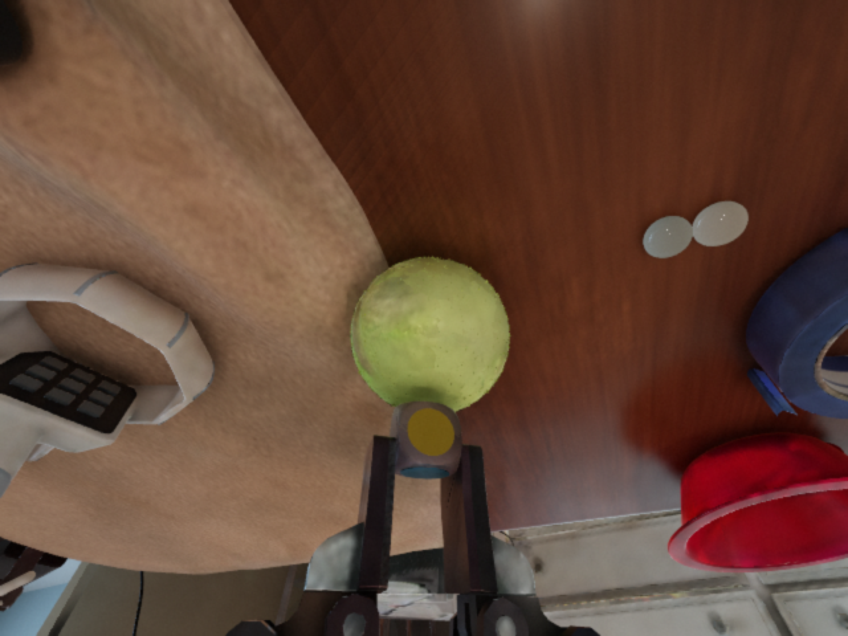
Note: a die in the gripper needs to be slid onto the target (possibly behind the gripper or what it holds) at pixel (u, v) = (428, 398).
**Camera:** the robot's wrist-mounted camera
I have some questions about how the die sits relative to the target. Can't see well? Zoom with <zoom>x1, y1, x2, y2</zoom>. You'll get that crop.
<zoom>360, 350, 510, 500</zoom>
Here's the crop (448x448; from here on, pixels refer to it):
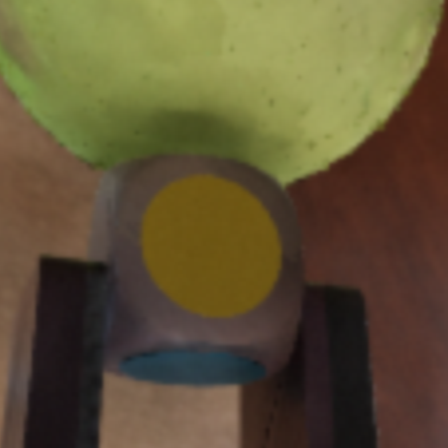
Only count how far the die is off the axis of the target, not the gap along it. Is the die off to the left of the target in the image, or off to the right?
It's off to the left.
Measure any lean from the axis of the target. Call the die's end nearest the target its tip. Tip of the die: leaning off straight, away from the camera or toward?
Toward
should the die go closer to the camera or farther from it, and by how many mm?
farther from the camera, 3 mm
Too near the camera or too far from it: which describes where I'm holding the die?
Too near the camera.
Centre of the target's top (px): (204, 145)
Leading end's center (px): (187, 184)
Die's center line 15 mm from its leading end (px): (185, 322)
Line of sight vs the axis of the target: 52 degrees
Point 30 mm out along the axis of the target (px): (201, 393)
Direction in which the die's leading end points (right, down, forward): [0.02, -0.82, 0.57]
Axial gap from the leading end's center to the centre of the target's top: 0.007 m
